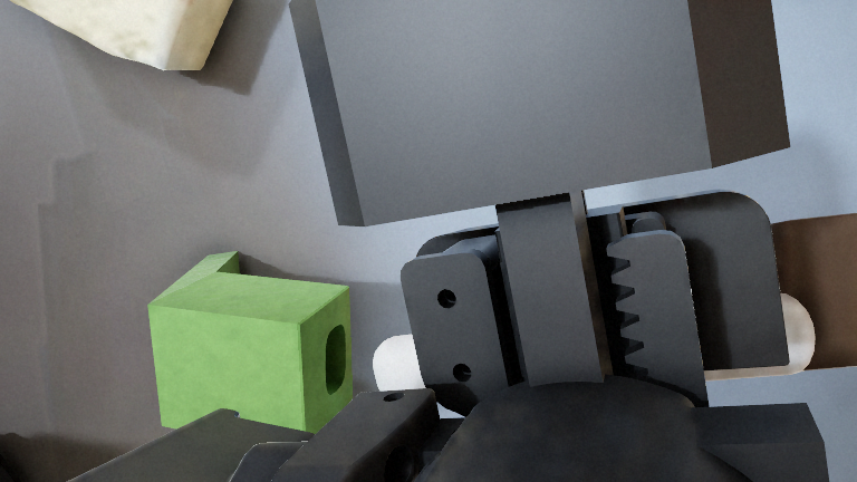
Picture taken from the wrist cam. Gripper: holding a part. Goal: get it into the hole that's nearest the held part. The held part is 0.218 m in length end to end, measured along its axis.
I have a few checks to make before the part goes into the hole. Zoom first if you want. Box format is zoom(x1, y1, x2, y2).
zoom(250, 290, 420, 460)
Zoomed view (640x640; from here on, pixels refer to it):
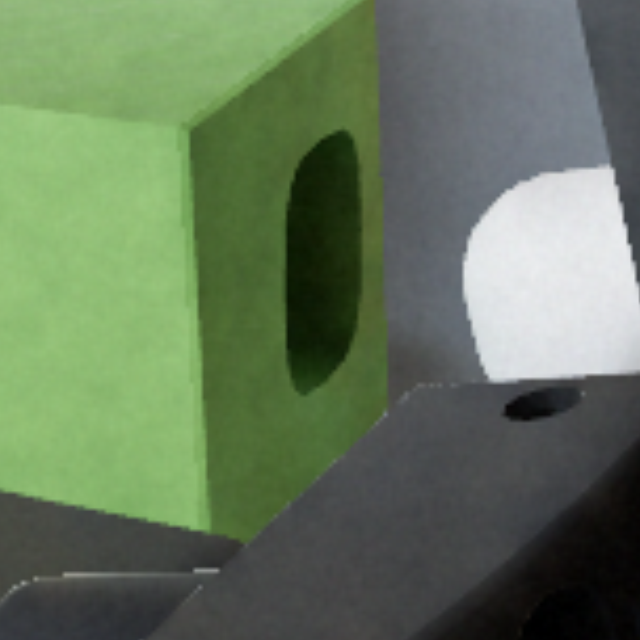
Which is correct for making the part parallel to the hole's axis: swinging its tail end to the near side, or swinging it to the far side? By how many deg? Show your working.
If it were straight, the part would be seen about 70° from end-on
It's seen about 65° from end-on
Its tail end leans 70 - 65 = 5° to the near side, so its leading end points to the far side
=> Far side, 5°
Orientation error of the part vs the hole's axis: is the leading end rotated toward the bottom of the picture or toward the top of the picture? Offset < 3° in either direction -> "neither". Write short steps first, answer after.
Leading end at [478, 309]
10 mm back along its center line: [592, 299]
If it were straight, that would be at [595, 326]
The difference has a component of 27.2 px toward the top of the picture
At about 12.81 px/mm, that's 27.2 / 12.81 = 2.1 mm
Its tail end leans asin(2.1 / 10) = 12° that way, so its leading end points toward the bottom of the picture
=> Down
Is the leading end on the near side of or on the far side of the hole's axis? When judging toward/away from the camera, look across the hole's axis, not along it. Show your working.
Leading end at [478, 309], hole at [324, 261]
Gap along the axis ≈ 11.1 mm
Pushed straight in, it lands at [352, 291]
Its miss has a component of 33.0 px to the far side
Scale that way ≈ 4.88 px/mm
Offset = 33.0 / 4.88 = 6.8 mm
=> Far side
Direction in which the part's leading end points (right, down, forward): [-0.93, 0.15, 0.33]
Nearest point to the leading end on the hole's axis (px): [453, 279]
